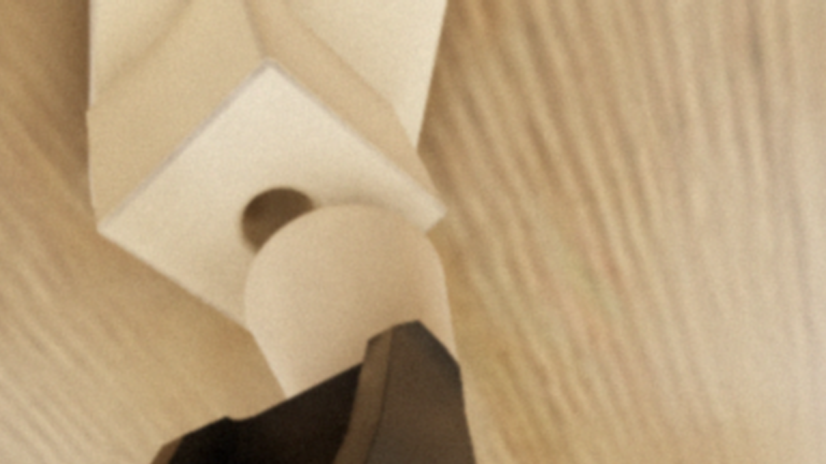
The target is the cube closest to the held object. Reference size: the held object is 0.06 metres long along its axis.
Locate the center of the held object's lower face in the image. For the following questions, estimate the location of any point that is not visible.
(346, 294)
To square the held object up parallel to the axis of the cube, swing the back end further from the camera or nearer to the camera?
Further
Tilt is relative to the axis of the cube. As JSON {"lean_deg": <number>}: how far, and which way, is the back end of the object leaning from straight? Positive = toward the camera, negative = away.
{"lean_deg": 7}
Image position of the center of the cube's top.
(281, 223)
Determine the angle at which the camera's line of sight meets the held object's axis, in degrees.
31°
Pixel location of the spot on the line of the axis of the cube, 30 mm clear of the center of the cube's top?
(329, 382)
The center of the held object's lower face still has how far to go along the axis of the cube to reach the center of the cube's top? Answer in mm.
6.6 mm
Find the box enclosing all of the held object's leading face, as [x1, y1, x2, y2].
[244, 203, 443, 377]
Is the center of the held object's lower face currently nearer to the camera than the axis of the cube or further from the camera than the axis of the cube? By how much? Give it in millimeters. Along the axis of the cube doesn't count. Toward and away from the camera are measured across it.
Further, 8.0 mm
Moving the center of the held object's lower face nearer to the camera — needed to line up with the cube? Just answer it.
Yes
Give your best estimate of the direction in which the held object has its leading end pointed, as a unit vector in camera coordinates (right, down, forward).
[-0.28, -0.55, 0.78]
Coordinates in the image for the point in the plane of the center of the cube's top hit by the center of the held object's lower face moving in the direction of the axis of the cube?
(335, 264)
